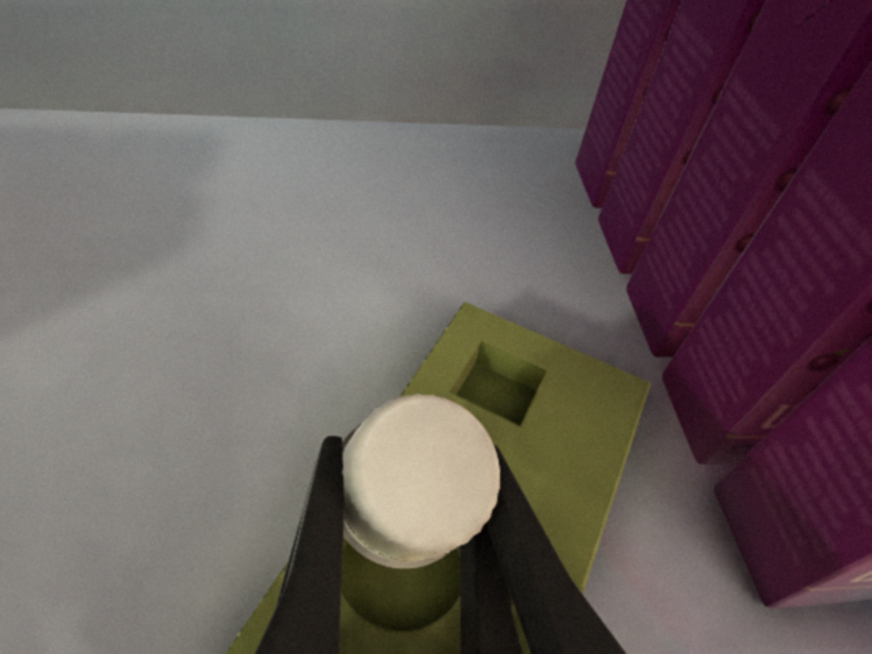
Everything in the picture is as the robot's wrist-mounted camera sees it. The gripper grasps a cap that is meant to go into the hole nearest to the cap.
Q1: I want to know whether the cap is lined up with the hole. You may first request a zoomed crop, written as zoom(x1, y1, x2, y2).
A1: zoom(180, 274, 560, 654)
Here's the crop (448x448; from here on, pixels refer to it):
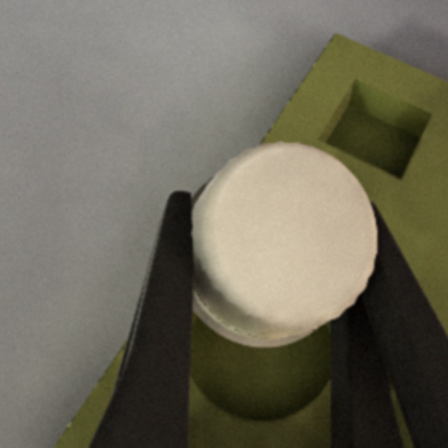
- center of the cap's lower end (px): [263, 251]
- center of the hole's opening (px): [262, 334]
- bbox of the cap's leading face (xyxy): [174, 165, 346, 347]
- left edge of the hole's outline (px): [184, 325]
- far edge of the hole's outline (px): [271, 259]
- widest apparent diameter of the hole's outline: 162 px
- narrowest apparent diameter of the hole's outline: 157 px
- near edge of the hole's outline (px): [252, 420]
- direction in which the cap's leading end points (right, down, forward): [-0.30, 0.42, 0.86]
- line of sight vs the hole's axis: 18 degrees
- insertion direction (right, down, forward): [-0.09, 0.64, 0.76]
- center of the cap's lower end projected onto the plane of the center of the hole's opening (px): [256, 311]
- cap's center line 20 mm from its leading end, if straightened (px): [268, 198]

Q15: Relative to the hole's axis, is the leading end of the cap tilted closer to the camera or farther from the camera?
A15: farther

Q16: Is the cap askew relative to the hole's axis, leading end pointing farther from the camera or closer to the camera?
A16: farther

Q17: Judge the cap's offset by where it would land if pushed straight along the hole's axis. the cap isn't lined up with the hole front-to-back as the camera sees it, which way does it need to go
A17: forward, toward the camera

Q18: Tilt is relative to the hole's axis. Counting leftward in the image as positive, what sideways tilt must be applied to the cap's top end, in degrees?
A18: 13°

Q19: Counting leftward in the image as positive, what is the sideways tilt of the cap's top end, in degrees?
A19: -13°
